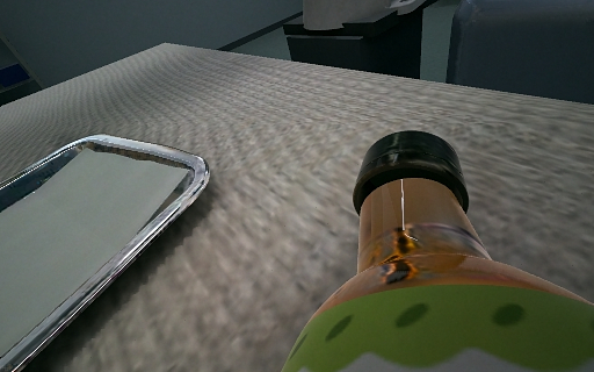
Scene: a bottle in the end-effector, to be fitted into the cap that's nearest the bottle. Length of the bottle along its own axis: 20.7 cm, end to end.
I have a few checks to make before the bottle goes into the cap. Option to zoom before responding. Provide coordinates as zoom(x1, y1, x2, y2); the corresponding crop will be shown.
zoom(260, 52, 580, 372)
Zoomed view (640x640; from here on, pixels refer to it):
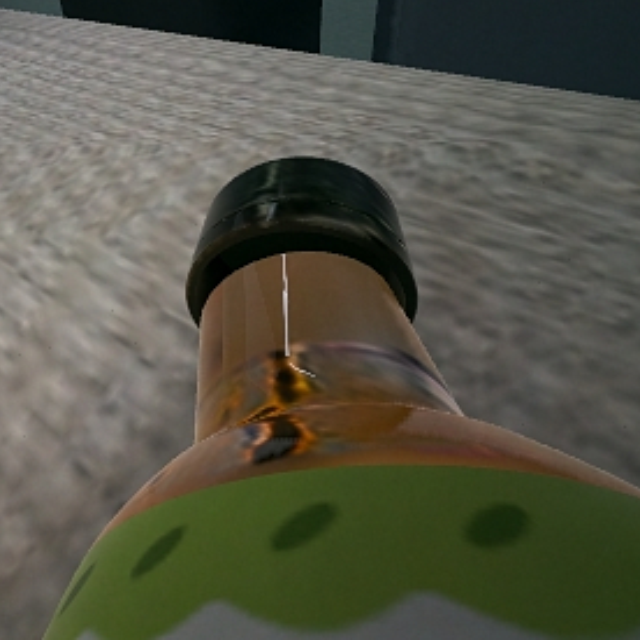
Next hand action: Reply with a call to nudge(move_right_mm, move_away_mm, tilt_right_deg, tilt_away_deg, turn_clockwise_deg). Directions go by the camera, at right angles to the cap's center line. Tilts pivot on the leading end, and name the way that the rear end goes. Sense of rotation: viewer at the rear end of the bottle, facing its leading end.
nudge(-0.2, 0.2, -10, 2, 0)
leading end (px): [294, 323]
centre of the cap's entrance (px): [293, 307]
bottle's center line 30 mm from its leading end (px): [342, 534]
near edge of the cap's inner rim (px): [295, 230]
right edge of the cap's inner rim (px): [405, 313]
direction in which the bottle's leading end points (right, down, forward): [0.13, -0.64, 0.75]
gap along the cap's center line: 3.3 mm
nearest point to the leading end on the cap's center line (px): [292, 324]
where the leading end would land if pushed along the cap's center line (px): [294, 306]
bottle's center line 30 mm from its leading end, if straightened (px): [287, 533]
